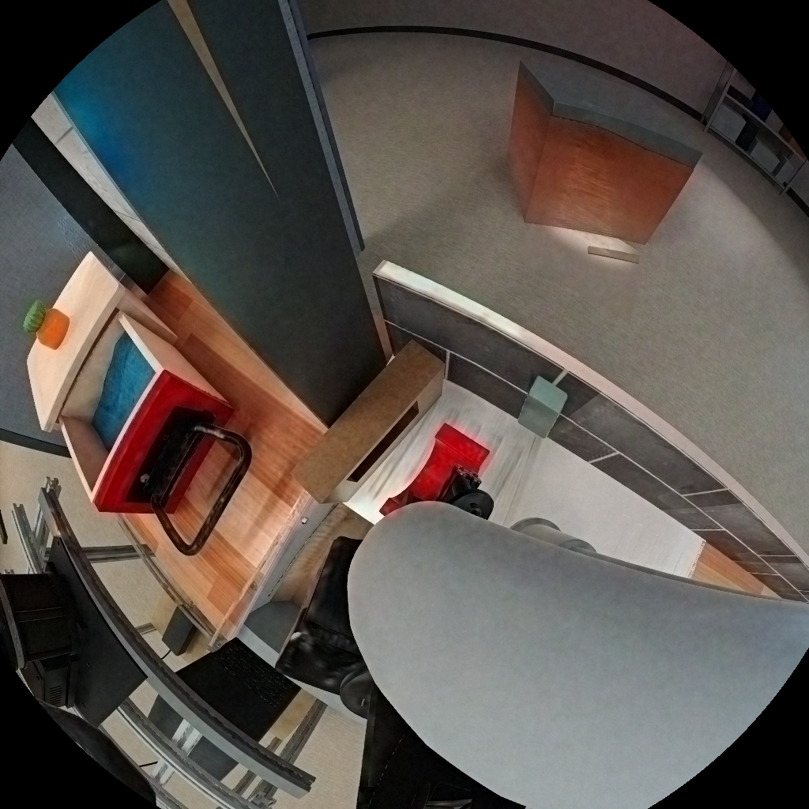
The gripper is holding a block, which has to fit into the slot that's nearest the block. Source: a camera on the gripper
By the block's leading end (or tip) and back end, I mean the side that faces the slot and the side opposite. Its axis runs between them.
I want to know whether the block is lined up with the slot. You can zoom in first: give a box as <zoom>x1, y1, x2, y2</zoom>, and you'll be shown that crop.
<zoom>250, 350, 480, 580</zoom>
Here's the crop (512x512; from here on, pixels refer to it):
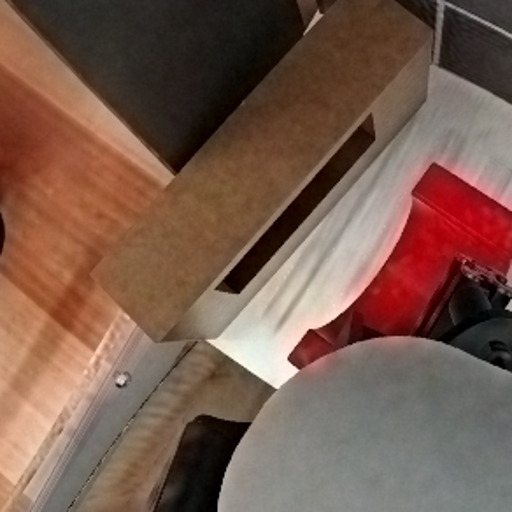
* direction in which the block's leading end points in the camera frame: [-0.76, -0.49, 0.42]
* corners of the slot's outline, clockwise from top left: (371, 111), (376, 139), (238, 295), (213, 290)
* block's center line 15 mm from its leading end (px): (417, 303)
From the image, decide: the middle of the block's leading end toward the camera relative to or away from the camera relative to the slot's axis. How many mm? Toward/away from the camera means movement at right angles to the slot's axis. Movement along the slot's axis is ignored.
Hard to tell from this view: somewhere between 10 mm toward and 0 mm. I'd look again from closer, or from another side.
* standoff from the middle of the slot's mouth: 26 mm
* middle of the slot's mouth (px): (300, 209)
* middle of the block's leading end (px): (372, 270)
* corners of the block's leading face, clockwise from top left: (433, 159), (446, 193), (317, 367), (284, 359)
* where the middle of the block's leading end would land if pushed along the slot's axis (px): (297, 206)
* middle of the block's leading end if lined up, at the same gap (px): (373, 272)
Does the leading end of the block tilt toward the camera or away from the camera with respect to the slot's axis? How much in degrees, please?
away, 12°
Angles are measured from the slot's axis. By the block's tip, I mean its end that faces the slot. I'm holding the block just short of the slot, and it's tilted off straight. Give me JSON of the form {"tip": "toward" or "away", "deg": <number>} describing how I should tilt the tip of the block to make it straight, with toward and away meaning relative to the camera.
{"tip": "toward", "deg": 12}
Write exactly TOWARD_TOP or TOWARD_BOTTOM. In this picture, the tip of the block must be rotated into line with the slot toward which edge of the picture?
TOWARD_TOP
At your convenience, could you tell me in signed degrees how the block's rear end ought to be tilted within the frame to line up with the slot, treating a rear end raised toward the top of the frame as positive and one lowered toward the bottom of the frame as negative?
-5°
